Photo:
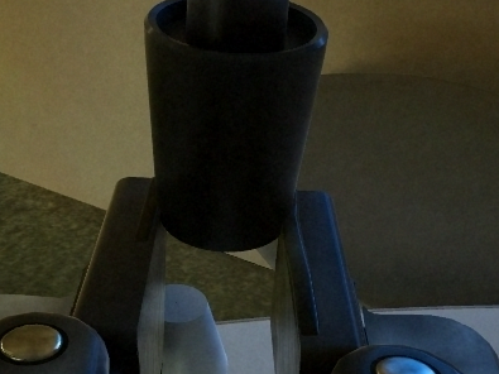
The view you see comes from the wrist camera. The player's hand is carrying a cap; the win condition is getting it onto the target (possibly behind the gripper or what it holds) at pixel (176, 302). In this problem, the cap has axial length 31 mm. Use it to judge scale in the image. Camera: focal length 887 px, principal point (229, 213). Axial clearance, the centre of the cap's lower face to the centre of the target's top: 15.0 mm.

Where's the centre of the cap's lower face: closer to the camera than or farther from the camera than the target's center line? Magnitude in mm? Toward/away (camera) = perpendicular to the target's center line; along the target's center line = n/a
2.4 mm closer

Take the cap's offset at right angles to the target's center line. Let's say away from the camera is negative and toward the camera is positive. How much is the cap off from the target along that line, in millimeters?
+2.4 mm

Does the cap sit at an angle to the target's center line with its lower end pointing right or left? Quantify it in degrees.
0 degrees

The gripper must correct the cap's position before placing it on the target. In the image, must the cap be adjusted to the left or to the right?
To the left
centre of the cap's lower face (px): (223, 216)
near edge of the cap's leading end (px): (222, 253)
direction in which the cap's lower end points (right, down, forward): [-0.06, 0.84, 0.53]
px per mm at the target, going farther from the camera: 4.8
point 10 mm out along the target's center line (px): (178, 237)
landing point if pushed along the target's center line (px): (216, 316)
